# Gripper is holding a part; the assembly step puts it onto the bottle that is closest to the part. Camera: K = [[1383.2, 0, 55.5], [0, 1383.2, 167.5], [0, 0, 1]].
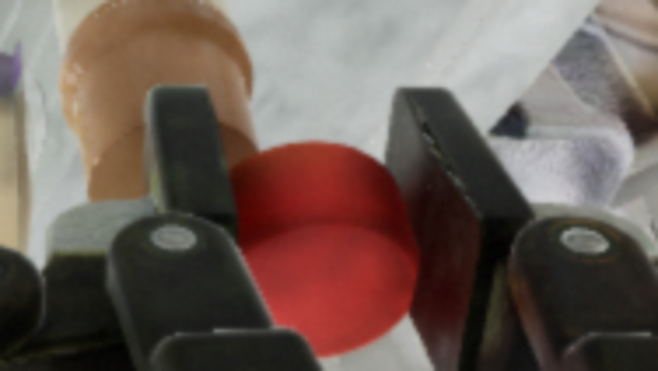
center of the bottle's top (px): [175, 185]
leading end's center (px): [299, 217]
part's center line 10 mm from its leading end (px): [309, 279]
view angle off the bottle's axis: 44°
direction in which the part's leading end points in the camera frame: [0.01, -0.68, 0.73]
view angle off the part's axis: 46°
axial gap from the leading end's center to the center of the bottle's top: 8.3 mm
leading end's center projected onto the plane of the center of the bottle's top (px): [286, 171]
